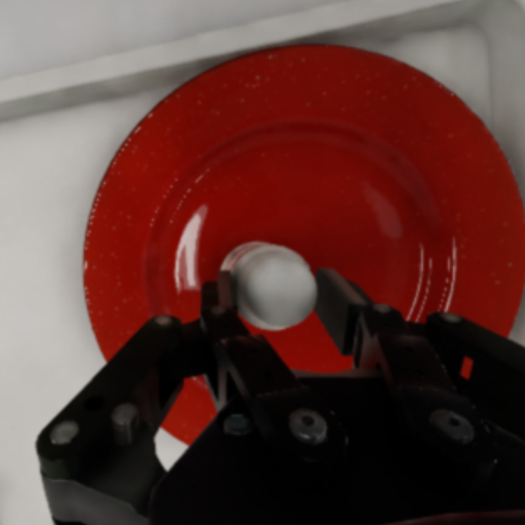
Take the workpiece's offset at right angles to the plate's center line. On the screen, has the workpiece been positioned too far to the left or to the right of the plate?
It has been positioned too far to the left.

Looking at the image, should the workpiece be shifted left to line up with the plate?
No

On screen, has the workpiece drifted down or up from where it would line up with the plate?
Down

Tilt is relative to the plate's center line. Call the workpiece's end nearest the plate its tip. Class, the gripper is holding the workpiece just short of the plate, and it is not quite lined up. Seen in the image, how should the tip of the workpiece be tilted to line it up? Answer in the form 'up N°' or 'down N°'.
up 11°

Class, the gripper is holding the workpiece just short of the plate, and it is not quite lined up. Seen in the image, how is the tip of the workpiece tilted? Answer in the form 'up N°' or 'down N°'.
down 11°
